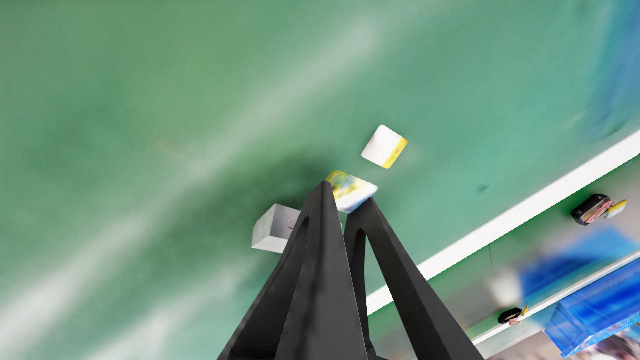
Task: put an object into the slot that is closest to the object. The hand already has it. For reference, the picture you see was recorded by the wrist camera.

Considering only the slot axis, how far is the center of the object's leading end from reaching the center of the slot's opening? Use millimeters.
20.5 mm
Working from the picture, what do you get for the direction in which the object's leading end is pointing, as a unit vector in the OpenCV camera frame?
[-0.50, 0.62, 0.61]
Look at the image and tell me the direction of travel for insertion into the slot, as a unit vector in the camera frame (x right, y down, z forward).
[-0.53, 0.44, 0.73]
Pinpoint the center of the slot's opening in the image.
(308, 228)
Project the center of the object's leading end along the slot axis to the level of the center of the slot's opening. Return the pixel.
(310, 218)
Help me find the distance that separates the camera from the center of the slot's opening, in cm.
10.7 cm
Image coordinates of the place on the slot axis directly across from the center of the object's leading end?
(328, 217)
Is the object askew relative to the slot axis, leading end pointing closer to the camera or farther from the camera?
Closer
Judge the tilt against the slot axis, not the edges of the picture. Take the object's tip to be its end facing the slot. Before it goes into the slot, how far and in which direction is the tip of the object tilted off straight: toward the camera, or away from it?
6° toward the camera
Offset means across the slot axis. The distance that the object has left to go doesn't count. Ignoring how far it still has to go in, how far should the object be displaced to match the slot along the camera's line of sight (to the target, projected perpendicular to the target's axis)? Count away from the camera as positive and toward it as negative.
-4.4 mm
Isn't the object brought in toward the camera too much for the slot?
No
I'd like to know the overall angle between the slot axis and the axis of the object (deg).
13 deg
